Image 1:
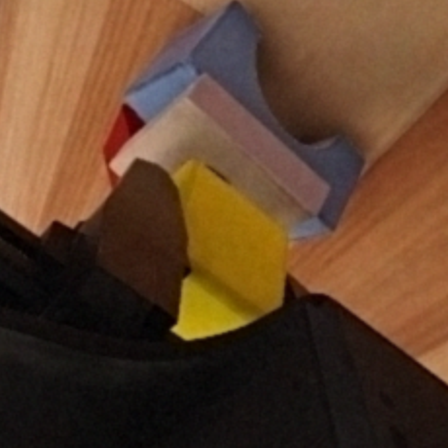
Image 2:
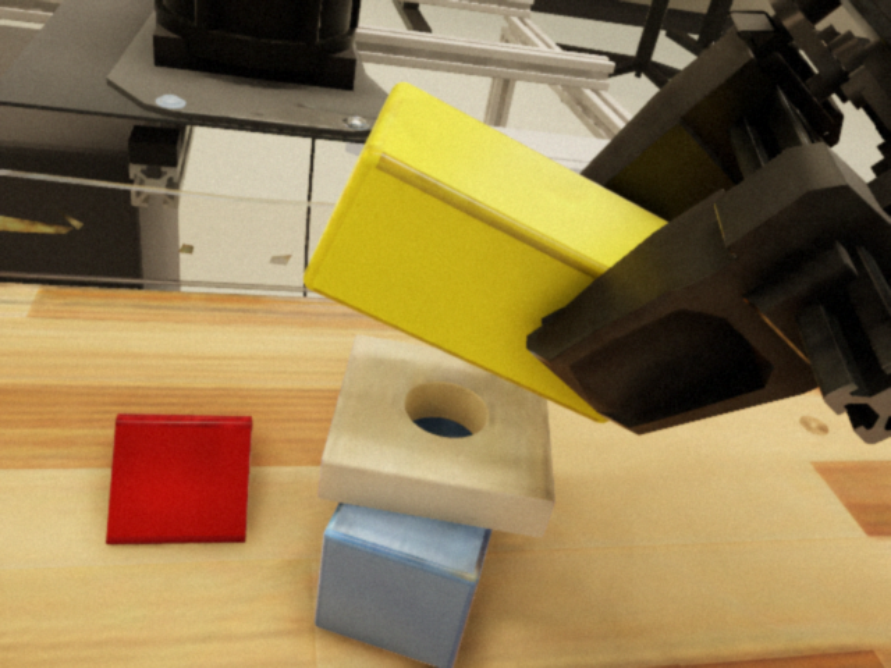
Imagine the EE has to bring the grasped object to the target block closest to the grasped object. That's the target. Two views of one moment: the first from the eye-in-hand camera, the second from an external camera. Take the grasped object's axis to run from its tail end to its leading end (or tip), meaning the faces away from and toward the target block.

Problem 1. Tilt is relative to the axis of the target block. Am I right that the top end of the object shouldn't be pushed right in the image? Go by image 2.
Yes
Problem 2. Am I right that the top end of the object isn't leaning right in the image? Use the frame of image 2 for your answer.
No
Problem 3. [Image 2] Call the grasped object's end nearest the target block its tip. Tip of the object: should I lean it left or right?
Right.
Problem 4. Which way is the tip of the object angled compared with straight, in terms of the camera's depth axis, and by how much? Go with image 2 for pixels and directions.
Away from the camera, 6°
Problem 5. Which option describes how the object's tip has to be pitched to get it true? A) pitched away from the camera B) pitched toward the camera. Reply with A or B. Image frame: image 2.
B
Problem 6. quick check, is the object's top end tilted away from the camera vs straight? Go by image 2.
no
